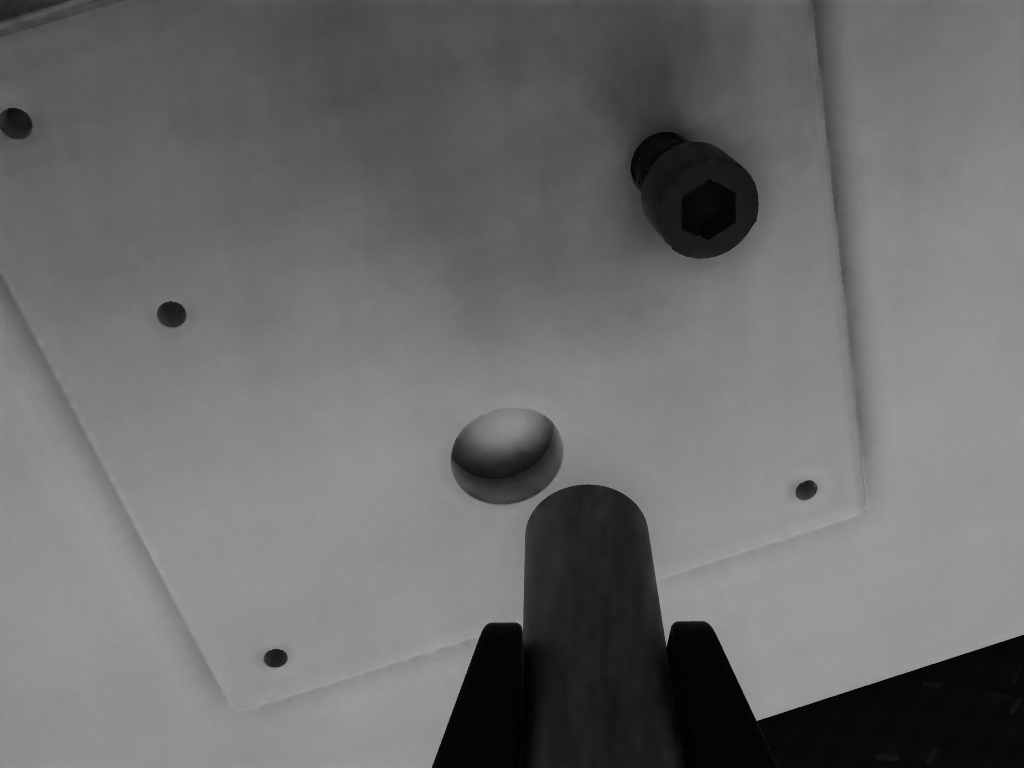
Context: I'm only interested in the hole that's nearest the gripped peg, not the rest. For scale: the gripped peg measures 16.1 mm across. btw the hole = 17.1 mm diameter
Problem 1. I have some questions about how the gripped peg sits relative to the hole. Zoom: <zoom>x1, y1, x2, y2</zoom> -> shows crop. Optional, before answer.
<zoom>330, 198, 900, 768</zoom>
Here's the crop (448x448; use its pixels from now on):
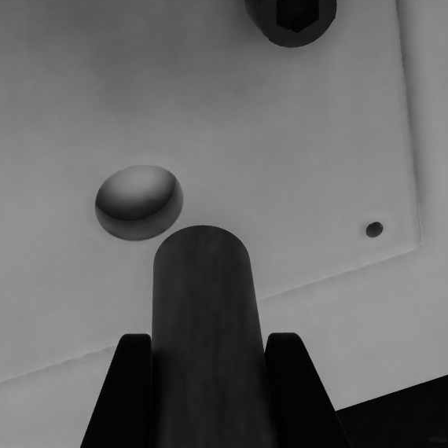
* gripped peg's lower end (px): (201, 264)
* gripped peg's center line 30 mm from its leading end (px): (209, 389)
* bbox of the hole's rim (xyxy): [95, 164, 183, 240]
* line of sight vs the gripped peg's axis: 34°
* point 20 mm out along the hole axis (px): (159, 263)
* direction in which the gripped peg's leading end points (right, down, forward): [0.02, -0.44, 0.90]
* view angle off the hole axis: 33°
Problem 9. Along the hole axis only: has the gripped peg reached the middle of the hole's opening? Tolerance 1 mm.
no
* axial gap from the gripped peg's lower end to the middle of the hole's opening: 26 mm
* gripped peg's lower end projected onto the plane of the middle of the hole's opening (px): (170, 187)
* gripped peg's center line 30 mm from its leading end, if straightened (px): (252, 391)
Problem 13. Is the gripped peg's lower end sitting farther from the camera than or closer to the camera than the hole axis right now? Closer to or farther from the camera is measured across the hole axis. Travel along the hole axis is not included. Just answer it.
closer
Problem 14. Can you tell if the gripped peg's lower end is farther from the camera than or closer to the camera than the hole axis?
closer
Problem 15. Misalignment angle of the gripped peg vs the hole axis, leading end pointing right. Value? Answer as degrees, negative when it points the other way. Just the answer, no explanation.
10
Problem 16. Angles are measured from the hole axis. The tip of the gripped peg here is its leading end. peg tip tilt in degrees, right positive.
10
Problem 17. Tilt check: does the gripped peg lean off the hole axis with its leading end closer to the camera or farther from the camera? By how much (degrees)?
farther, 5°
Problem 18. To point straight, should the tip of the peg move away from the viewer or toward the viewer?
toward
